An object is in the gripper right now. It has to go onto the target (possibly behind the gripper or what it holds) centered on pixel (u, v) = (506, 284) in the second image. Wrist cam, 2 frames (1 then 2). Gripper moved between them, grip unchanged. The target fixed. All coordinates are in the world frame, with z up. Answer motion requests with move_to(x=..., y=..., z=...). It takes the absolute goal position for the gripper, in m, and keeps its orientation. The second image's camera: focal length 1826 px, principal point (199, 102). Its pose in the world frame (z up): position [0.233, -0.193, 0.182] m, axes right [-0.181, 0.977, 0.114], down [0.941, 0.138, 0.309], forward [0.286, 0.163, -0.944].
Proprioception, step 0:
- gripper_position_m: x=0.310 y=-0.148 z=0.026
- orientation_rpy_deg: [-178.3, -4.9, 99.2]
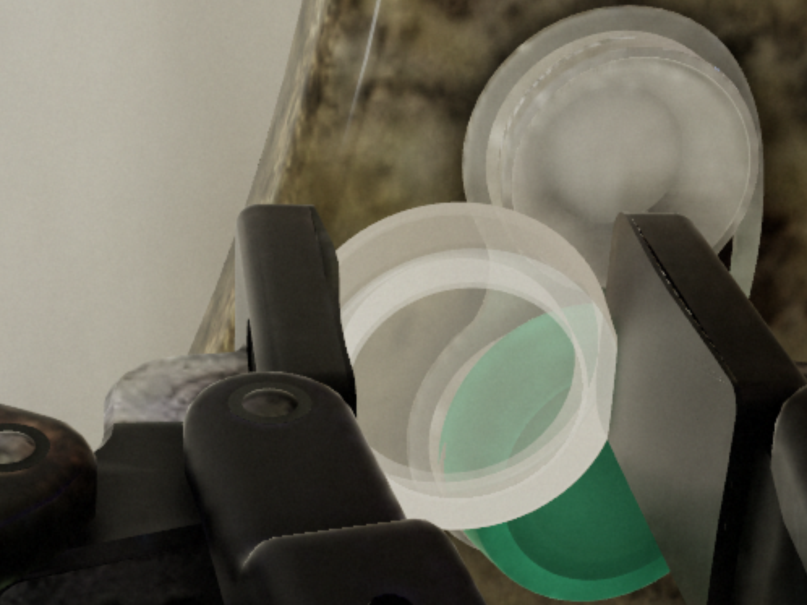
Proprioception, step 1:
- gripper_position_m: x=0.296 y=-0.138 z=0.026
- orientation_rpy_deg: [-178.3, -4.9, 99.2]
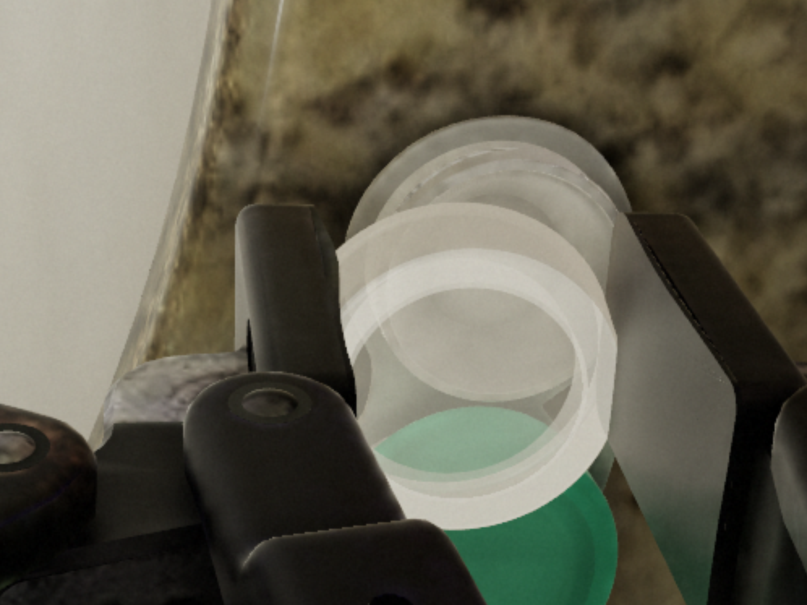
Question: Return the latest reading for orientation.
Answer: [-178.3, -4.9, 99.2]
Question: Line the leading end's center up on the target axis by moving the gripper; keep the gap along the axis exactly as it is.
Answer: move_to(x=0.292, y=-0.131, z=0.026)
